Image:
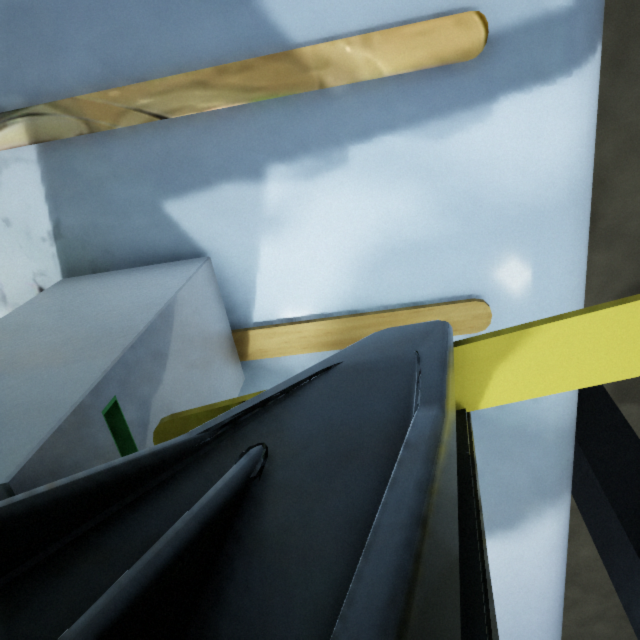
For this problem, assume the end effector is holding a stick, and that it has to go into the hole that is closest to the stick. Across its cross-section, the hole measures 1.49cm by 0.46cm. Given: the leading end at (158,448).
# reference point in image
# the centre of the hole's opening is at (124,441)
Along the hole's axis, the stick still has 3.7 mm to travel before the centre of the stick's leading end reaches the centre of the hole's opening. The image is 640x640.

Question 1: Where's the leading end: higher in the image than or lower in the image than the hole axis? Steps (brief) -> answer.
Leading end at (158,448), hole at (124,441)
Gap along the axis ≈ 3.7 mm
Pushed straight in, it lands at (140,450)
Its miss has a component of 10.1 px down in the image
Scale that way ≈ 5.62 px/mm
Offset = 10.1 / 5.62 = 1.8 mm
=> Lower

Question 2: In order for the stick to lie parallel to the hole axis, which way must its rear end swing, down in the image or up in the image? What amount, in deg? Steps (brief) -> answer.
Leading end at (158,448)
50 mm back along its center line: (423,386)
If it were straight, that would be at (431,422)
The difference has a component of 36.6 px up in the image
At about 6.04 px/mm, that's 36.6 / 6.04 = 6.1 mm
Its rear end leans asin(6.1 / 50) = 7° that way, so its leading end points down in the image
=> Down, 7°

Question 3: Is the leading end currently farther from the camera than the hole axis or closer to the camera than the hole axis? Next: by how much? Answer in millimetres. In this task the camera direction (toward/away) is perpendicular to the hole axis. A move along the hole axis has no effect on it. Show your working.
Leading end at (158,448), hole at (124,441)
Gap along the axis ≈ 3.7 mm
Pushed straight in, it lands at (140,450)
Its miss has a component of 15.2 px farther from the camera
Scale that way ≈ 2.96 px/mm
Offset = 15.2 / 2.96 = 5.1 mm
=> Farther, 5.1 mm

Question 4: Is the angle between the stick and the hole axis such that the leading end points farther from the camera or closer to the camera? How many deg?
Farther, 4°

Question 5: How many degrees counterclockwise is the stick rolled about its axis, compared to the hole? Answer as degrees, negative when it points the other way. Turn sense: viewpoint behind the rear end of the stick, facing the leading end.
1
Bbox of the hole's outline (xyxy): [103, 399, 143, 482]
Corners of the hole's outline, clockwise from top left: (116,399), (143,465), (133,482), (103,415)
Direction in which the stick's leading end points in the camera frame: [-0.95, 0.26, 0.20]
